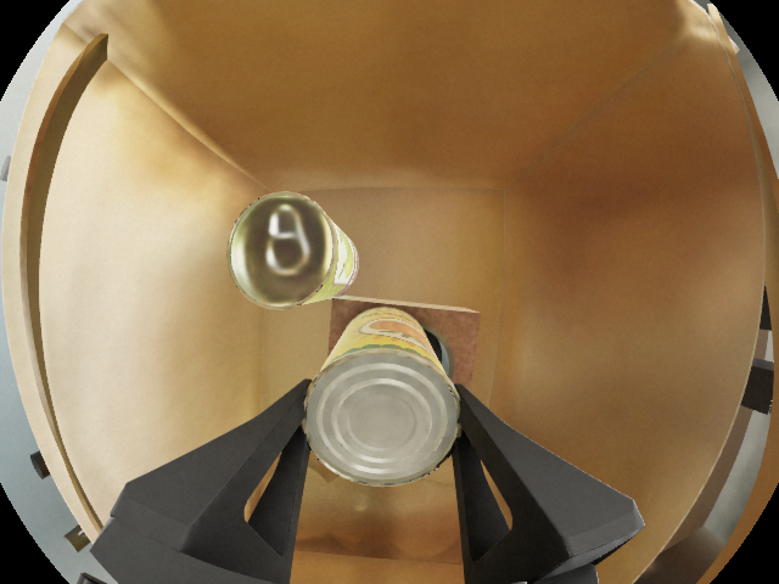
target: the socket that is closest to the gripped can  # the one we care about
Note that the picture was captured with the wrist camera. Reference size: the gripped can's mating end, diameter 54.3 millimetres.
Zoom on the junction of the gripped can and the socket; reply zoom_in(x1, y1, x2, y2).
zoom_in(250, 250, 490, 490)
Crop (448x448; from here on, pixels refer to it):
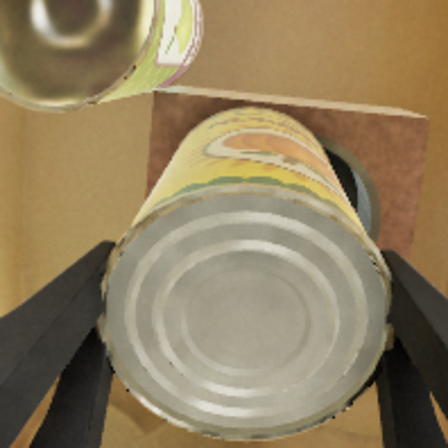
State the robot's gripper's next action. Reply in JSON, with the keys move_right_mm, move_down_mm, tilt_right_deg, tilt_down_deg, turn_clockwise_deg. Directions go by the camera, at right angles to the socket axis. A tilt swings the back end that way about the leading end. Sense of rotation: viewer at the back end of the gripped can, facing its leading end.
{"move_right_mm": 13.7, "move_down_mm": 13.3, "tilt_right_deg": -1, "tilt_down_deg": -4, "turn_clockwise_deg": 0}
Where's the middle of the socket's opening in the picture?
[291, 221]
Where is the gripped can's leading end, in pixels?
[250, 188]
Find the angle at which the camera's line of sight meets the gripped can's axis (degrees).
17 degrees
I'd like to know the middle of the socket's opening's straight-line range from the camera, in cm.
19.4 cm
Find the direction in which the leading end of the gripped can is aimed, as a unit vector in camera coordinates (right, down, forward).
[-0.01, -0.10, 1.00]
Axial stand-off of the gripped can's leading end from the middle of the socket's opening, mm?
Can't tell exactly at this size: probably 0 to 20 mm. A closer look would help.
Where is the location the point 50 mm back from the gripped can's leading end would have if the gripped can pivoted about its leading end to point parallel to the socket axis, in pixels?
[243, 234]
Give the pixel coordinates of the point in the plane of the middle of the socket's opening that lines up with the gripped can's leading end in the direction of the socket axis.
[251, 183]
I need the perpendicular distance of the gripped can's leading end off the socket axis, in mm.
19 mm
